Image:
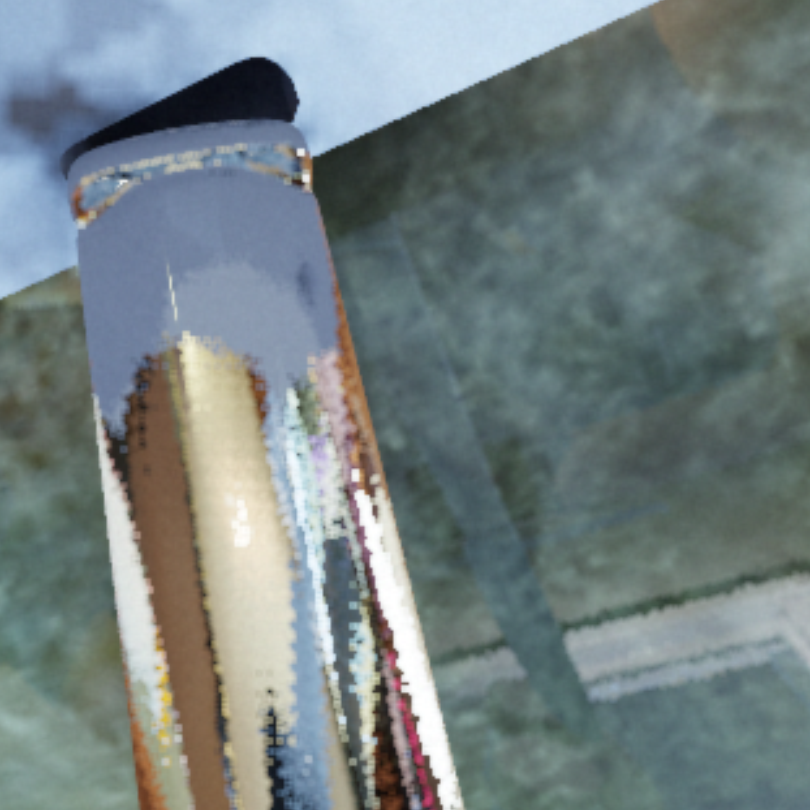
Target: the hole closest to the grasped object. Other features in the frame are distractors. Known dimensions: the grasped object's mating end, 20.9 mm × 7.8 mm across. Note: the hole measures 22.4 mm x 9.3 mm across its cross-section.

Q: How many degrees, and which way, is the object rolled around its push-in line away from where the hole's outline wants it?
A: 21° clockwise.
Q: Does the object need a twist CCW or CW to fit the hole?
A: It needs a 21° twist CCW.
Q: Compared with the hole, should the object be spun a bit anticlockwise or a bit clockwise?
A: anticlockwise
